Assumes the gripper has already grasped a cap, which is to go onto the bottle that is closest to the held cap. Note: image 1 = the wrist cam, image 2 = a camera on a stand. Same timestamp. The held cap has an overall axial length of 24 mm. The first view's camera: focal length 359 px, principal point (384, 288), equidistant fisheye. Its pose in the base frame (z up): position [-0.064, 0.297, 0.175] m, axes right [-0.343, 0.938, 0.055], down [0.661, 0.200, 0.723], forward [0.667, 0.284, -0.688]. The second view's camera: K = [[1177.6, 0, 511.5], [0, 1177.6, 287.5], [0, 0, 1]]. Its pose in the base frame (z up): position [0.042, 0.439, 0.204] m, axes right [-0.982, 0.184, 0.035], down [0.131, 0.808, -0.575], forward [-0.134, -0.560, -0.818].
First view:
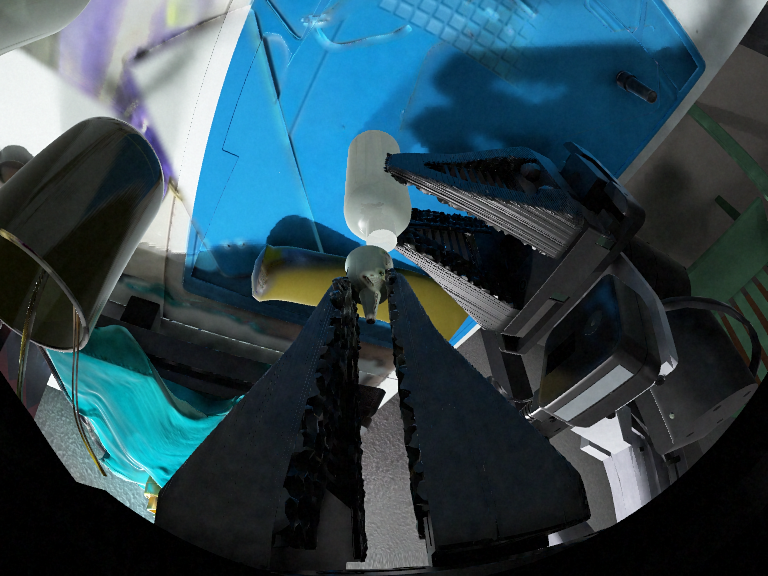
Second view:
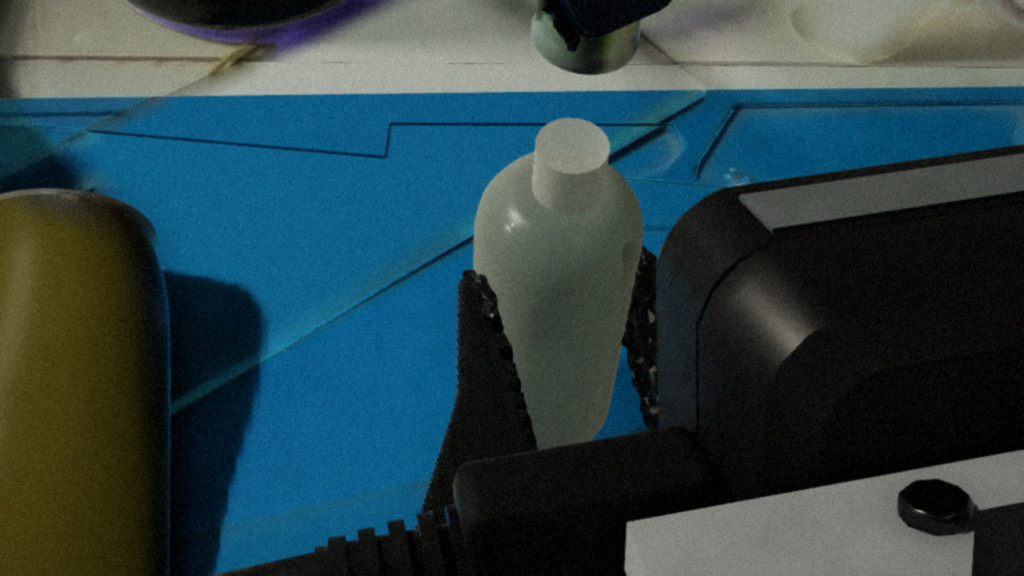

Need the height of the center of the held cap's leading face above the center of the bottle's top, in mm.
15 mm
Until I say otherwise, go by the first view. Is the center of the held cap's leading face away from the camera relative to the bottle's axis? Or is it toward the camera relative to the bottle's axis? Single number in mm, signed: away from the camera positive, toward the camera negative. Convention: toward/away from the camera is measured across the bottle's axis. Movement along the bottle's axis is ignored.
-4
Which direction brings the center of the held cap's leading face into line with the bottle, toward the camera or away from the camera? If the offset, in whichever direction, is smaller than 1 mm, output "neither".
Away
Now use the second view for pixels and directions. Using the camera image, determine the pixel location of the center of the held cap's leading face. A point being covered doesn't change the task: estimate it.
(584, 38)
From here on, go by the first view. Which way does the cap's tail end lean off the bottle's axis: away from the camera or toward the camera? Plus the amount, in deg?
Toward, 3.7 degrees
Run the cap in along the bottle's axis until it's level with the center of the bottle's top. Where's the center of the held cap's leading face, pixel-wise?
(368, 234)
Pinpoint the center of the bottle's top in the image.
(381, 241)
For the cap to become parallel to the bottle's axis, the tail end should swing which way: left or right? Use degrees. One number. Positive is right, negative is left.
+0.6
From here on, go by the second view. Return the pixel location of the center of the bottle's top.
(572, 145)
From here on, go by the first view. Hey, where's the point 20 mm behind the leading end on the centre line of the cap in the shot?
(370, 310)
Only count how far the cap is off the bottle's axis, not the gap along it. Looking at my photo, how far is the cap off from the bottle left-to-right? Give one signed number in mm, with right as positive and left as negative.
-5 mm
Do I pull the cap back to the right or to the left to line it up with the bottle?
right
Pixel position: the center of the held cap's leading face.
(369, 264)
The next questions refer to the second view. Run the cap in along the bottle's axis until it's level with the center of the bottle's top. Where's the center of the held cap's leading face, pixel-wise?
(575, 115)
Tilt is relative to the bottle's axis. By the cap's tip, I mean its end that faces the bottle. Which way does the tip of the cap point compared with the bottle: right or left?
Left
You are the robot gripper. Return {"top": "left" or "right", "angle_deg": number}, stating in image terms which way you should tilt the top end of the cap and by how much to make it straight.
{"top": "left", "angle_deg": 2.5}
